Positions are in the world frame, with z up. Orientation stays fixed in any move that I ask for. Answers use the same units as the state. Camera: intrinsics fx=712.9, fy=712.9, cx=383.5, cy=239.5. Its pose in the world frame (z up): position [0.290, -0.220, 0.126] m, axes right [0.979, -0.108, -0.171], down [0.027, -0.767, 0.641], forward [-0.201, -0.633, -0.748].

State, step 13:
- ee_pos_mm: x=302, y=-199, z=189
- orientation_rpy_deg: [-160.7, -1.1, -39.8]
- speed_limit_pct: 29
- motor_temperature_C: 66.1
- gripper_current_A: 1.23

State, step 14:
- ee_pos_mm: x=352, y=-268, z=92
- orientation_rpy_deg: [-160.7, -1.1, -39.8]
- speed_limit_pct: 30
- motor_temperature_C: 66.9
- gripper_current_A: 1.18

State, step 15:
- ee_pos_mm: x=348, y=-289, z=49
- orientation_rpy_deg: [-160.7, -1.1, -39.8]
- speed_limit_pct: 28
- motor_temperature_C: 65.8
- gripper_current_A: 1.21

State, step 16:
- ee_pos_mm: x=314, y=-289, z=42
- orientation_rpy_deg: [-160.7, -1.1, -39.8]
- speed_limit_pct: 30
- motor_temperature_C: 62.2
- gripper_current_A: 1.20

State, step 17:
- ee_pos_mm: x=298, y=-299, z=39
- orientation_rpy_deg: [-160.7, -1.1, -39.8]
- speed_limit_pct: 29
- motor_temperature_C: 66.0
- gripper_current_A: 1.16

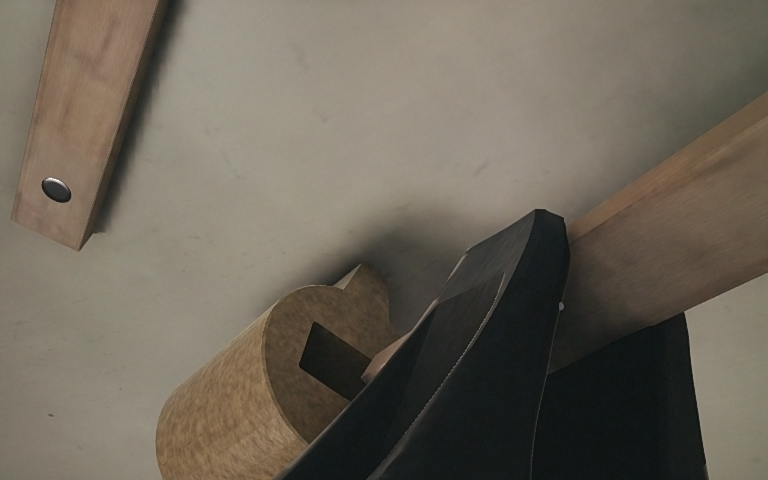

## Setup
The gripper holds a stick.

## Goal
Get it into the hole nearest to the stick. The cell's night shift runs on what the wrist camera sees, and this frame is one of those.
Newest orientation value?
[-160.7, -1.1, -39.8]
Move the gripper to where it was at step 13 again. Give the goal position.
x=302, y=-199, z=189
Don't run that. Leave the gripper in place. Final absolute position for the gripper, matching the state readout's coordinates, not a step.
x=298, y=-299, z=39
